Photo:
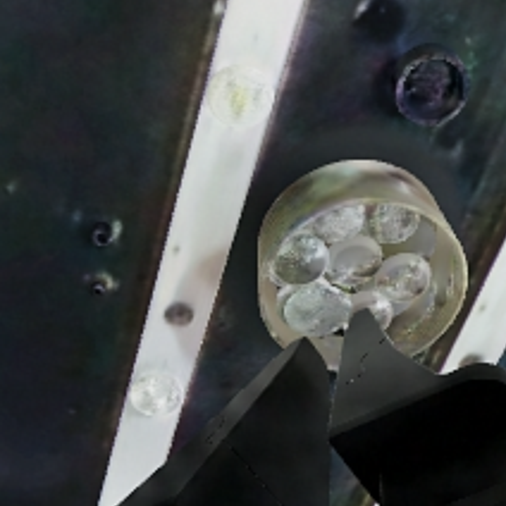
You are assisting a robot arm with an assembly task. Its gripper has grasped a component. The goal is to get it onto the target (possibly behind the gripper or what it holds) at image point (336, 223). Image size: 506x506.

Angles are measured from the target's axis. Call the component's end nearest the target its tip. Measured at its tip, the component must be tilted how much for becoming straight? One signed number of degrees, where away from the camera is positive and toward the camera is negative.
+11°

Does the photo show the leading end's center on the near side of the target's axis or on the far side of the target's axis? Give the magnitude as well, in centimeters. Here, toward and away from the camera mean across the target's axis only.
0.4 cm to the far side

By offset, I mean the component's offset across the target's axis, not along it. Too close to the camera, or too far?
Too far.

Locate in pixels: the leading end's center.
(317, 307)

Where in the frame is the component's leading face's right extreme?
(350, 301)

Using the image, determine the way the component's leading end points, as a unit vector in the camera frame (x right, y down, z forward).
[-0.13, -0.72, 0.68]

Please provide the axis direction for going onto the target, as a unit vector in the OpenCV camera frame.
[-0.14, -0.57, 0.81]

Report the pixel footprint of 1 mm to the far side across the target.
3.3

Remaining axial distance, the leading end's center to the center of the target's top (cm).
2.8 cm

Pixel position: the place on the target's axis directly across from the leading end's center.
(353, 285)

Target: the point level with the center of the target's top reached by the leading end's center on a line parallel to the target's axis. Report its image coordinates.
(304, 243)
